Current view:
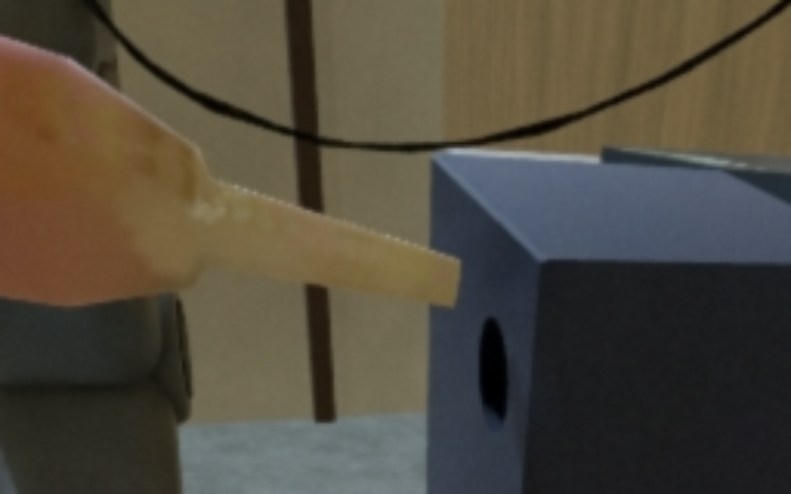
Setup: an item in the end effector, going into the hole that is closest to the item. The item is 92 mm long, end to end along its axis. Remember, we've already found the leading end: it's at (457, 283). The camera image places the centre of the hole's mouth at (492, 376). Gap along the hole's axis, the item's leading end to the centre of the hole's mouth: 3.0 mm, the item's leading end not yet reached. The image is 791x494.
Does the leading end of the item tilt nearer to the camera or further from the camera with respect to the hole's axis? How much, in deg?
10.7 degrees nearer
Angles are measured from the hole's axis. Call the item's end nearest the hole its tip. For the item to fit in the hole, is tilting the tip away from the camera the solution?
Yes
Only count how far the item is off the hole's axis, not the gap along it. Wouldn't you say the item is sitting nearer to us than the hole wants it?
Yes
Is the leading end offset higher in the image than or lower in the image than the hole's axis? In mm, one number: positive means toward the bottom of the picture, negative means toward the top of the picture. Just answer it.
-7
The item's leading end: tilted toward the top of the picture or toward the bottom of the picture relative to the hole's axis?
Down
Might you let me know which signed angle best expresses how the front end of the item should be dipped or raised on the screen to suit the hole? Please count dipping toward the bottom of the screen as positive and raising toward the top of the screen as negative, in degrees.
-11.6°
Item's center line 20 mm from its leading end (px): (182, 224)
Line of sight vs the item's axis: 87.2 degrees
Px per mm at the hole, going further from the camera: 3.4
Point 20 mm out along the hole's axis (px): (236, 383)
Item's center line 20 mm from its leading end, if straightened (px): (178, 280)
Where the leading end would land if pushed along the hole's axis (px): (495, 283)
